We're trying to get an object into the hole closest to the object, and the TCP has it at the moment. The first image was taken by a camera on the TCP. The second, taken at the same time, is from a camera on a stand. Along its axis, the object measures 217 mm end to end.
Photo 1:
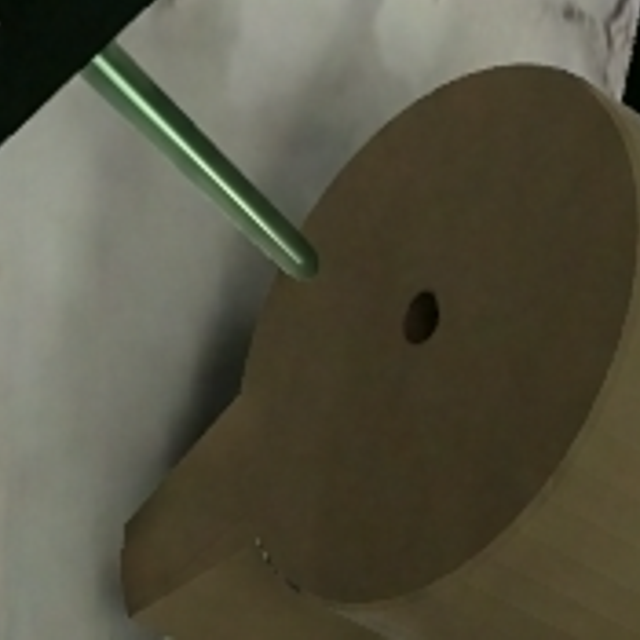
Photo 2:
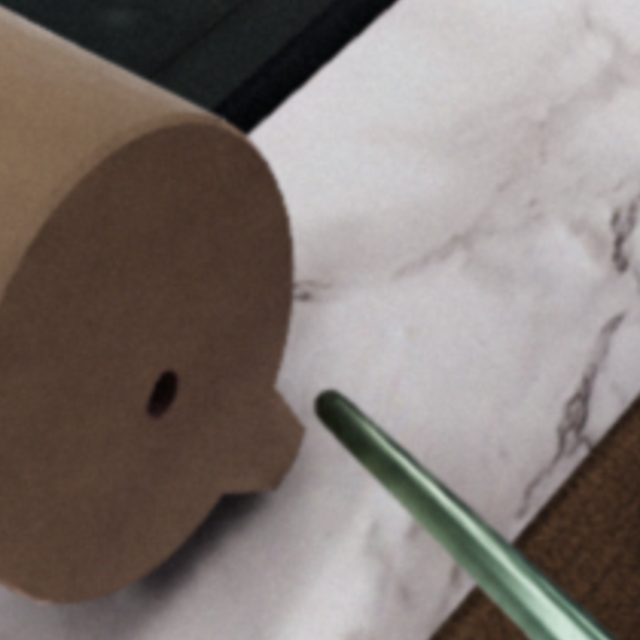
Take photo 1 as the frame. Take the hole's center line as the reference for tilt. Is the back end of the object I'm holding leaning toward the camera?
No.
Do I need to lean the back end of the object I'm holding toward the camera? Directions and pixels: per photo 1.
Yes.
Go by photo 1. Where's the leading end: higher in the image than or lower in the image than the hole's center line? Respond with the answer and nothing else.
lower
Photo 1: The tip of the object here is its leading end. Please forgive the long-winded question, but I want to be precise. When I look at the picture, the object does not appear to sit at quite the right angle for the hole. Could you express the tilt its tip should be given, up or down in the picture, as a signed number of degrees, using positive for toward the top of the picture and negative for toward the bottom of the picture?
+13°
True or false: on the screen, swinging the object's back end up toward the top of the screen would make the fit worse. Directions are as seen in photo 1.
True
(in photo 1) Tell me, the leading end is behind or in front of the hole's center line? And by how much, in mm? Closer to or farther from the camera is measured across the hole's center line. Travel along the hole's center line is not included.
7.2 mm in front
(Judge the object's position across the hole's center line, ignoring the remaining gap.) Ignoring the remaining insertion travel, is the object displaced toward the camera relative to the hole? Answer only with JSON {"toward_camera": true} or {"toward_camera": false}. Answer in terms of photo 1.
{"toward_camera": true}
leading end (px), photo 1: [314, 273]
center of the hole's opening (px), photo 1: [420, 318]
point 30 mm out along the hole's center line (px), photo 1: [126, 150]
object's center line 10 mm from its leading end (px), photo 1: [220, 184]
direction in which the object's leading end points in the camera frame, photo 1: [0.71, 0.68, 0.18]
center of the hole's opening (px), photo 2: [163, 395]
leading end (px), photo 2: [319, 396]
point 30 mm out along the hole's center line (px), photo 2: [435, 544]
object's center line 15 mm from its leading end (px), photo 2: [438, 510]
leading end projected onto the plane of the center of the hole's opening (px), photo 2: [175, 319]
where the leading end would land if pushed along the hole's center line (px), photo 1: [463, 357]
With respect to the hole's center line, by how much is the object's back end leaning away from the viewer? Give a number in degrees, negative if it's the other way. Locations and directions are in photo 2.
-6
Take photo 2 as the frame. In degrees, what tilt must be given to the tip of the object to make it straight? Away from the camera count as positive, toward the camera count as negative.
-6°
